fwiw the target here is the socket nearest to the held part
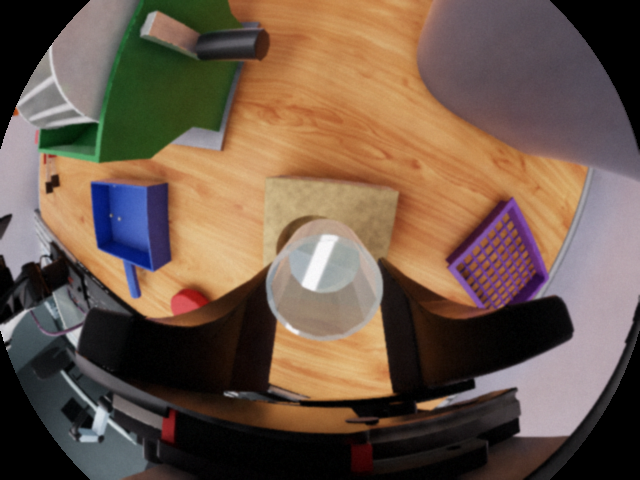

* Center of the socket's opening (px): [314, 254]
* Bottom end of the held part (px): [324, 257]
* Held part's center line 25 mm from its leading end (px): [324, 267]
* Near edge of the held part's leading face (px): [335, 220]
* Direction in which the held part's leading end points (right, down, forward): [0.02, -0.20, 0.98]
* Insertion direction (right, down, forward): [0.11, -0.31, 0.95]
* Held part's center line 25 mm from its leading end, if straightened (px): [321, 271]
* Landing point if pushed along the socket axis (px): [325, 255]
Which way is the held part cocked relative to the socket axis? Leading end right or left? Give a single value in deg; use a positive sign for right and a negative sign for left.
-3
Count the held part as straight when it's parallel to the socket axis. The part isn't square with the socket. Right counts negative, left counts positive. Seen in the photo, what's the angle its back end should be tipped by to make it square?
3°
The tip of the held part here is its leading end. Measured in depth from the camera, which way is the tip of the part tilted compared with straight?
Away from the camera
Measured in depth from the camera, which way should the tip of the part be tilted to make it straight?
Toward the camera
